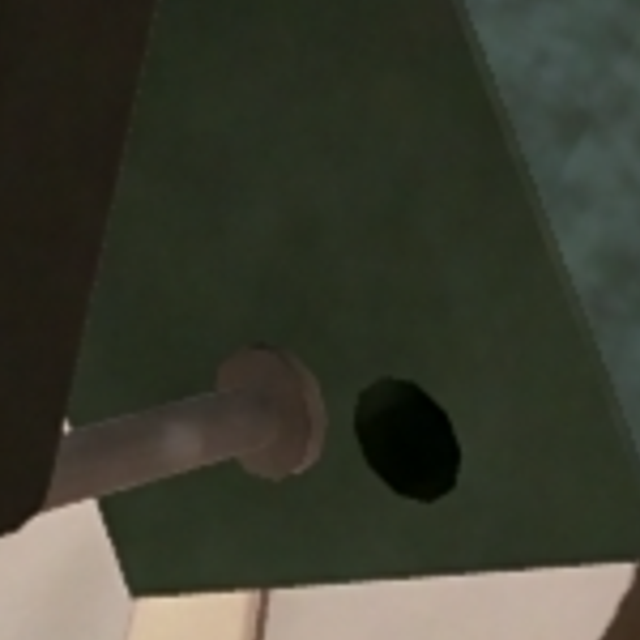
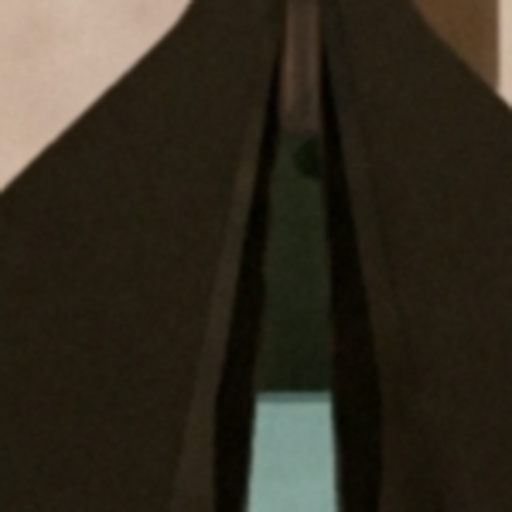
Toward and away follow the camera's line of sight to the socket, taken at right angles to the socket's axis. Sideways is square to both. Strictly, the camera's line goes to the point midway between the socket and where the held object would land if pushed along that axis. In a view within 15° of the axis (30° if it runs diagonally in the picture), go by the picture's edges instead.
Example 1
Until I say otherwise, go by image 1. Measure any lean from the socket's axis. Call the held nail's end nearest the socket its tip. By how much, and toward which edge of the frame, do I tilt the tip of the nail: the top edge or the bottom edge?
8° toward the top edge

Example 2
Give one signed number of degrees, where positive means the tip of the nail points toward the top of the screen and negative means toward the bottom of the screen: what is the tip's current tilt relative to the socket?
-8

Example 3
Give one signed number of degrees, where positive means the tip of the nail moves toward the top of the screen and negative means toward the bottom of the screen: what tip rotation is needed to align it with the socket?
8

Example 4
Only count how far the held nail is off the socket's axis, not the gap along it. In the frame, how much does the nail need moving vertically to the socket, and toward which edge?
5 mm, toward the bottom edge

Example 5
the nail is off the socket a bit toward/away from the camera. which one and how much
toward, 4 mm
